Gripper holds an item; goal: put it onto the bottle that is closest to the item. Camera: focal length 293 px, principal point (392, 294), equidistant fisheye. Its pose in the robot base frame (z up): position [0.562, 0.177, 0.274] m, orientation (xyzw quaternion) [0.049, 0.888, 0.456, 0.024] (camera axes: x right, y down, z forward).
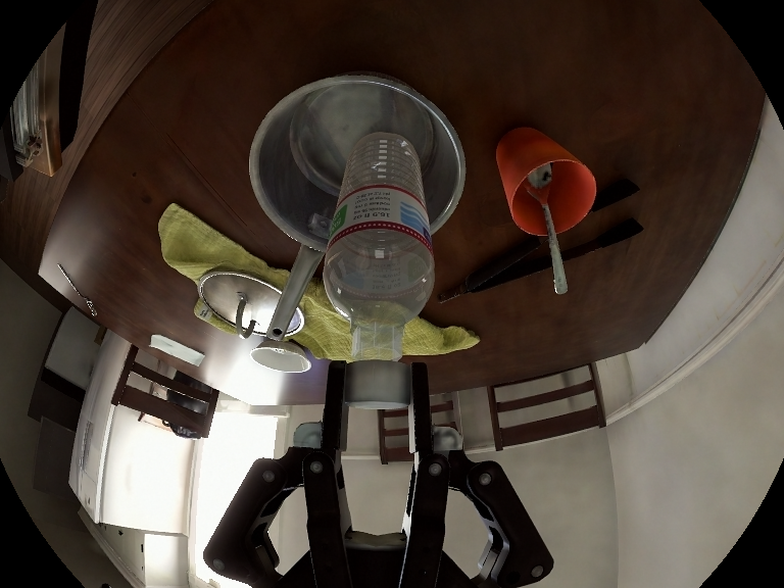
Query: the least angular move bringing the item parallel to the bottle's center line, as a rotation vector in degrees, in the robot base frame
[6, -1, 0]

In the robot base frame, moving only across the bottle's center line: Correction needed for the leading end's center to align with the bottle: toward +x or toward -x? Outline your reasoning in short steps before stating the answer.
Move to the right ≈ -0.3 mm, along [-0.99, 0.16, 0.00]
Move further from the camera ≈ 9.0 mm, along [0.16, 0.99, 0.00]
x: -0.3 × -0.99 + 9.0 × 0.16 = 1.7 mm
So: +x

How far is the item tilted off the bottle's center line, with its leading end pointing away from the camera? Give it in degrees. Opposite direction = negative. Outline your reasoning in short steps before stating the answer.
If it were straight, the item would be seen about 69° from end-on
It's seen about 75° from end-on
Its rear end leans 75 - 69 = 6° further from the camera, so its leading end points nearer to the camera
So: -6

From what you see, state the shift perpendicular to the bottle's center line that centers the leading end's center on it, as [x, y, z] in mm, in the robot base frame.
[1.8, 8.9, 0.0]

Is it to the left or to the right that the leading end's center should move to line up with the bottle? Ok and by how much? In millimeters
Left, 0.3 mm

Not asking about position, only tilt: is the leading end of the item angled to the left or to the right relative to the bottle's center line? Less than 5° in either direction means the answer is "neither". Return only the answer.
neither

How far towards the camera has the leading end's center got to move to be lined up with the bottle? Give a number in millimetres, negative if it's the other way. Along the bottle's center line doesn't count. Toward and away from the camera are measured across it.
-9.0

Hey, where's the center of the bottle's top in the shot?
(376, 357)

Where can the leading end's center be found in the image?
(376, 368)

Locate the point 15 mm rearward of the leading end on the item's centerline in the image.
(376, 402)

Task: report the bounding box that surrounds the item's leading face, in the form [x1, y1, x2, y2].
[343, 359, 410, 376]

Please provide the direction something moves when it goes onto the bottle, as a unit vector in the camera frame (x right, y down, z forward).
[0.00, -0.81, 0.58]

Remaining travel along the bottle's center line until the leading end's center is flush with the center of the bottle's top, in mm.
9.6 mm

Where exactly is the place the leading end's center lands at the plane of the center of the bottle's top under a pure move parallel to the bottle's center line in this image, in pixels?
(377, 349)
